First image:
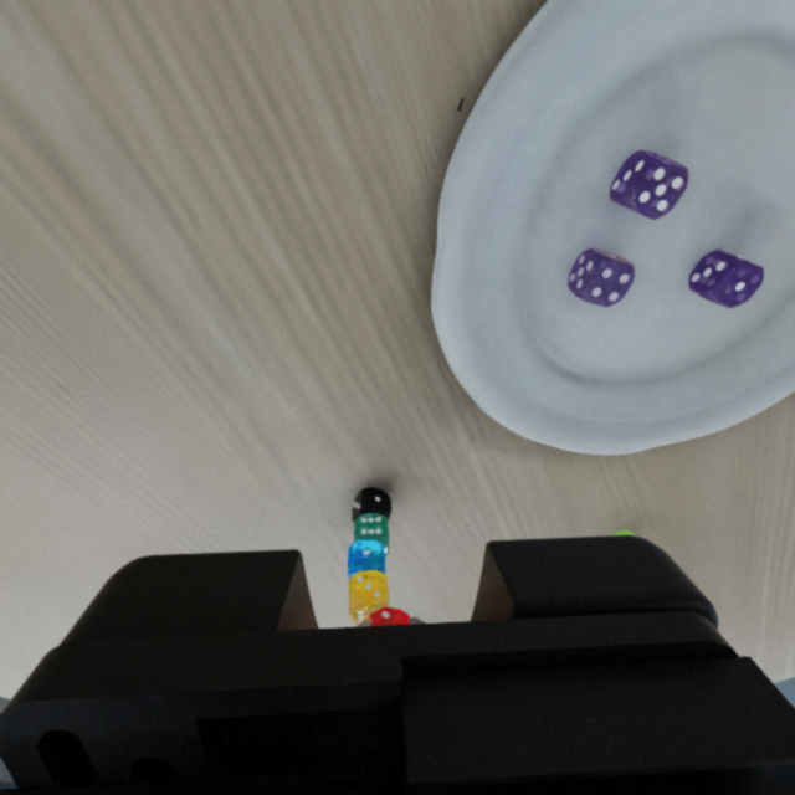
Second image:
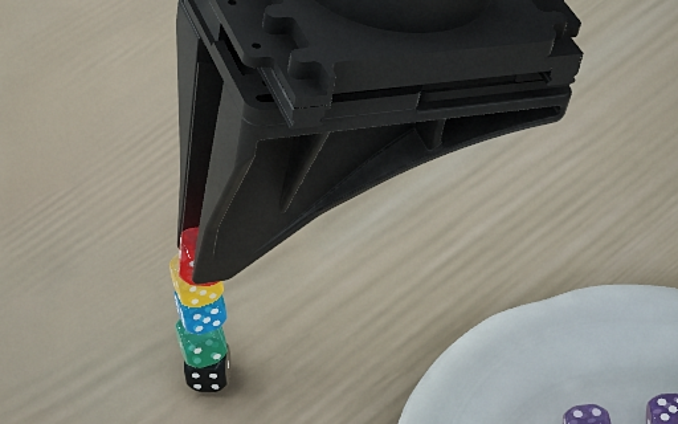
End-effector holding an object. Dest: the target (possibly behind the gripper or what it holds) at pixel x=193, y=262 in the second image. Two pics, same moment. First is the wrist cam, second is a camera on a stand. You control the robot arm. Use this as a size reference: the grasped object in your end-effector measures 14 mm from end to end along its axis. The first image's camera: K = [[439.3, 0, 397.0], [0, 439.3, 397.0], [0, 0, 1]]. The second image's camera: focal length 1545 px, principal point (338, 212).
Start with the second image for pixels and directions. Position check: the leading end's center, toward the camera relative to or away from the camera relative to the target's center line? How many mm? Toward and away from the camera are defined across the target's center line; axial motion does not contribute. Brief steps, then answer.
The second image: leading end at (200, 272), target at (193, 262)
The first image: leading end at (388, 621), target at (369, 616)
Let g be the gap along the axis, d the offset away from the second image's camera, and s the offset to the right in the second image
s ≈ 1.5 mm
In the second image it looks -3.3 mm out along the axis: 0.68 g + 0.74 d = -3.3
In the first image it looks 1.5 mm out along the axis: 0.88 g - 0.07 d - 0.48 s = 1.5
Solving: g = 2.0 mm, d = -6.3 mm
Answer: Toward, 6.3 mm

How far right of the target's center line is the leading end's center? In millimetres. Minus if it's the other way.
+1.5

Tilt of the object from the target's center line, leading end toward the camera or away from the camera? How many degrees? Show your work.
Leading end at (200, 272)
10 mm back along its center line: (203, 248)
If it were straight, that would be at (196, 250)
The difference has a component of 1.2 px away from the camera
At about 2.39 px/mm, that's 1.2 / 2.39 = 0.5 mm
Its tail end leans asin(0.5 / 10) = 3° that way, so its leading end points toward the camera
Answer: Toward, 3°

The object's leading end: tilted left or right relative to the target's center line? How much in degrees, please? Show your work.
Leading end at (200, 272)
10 mm back along its center line: (203, 248)
If it were straight, that would be at (196, 250)
The difference has a component of 6.9 px right
At about 3.28 px/mm, that's 6.9 / 3.28 = 2.1 mm
Its tail end leans asin(2.1 / 10) = 12° that way, so its leading end points left
Answer: Left, 12°
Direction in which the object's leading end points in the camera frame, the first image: [-0.05, -0.38, 0.92]
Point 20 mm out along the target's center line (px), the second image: (186, 218)
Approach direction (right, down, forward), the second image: [0.04, 0.69, 0.72]
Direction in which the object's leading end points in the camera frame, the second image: [-0.15, 0.75, 0.65]
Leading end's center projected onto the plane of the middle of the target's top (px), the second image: (201, 276)
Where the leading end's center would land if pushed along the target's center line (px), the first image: (387, 615)

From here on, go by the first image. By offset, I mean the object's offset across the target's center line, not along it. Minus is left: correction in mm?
-6.4 mm

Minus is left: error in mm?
6.4 mm
